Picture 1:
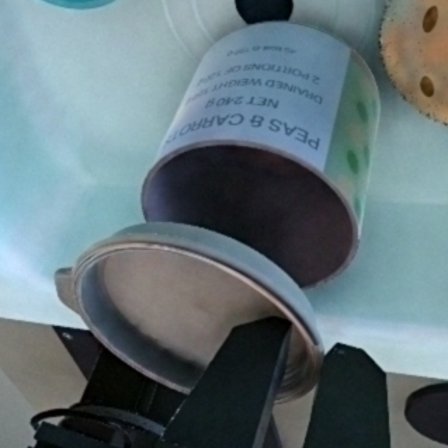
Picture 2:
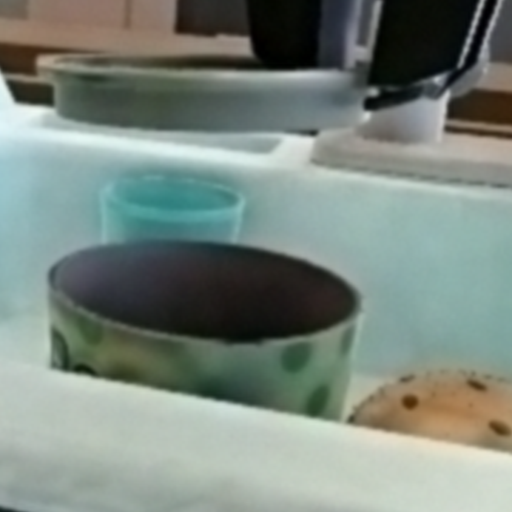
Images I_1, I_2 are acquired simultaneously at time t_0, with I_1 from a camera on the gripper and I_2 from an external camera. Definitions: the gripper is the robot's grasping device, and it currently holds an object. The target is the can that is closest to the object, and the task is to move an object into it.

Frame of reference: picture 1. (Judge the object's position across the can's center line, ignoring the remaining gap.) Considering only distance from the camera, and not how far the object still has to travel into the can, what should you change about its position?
Move it farther from the camera
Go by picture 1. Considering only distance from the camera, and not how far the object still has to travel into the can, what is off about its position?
It is too close to the camera
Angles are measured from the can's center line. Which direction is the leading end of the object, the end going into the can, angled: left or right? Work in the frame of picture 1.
right
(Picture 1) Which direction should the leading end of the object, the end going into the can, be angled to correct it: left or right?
left
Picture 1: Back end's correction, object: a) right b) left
a
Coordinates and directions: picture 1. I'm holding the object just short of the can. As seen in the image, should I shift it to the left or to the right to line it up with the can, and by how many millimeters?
To the right, 5 mm
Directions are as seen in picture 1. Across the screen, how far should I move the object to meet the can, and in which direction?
5 mm to the right
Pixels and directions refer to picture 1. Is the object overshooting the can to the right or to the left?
left
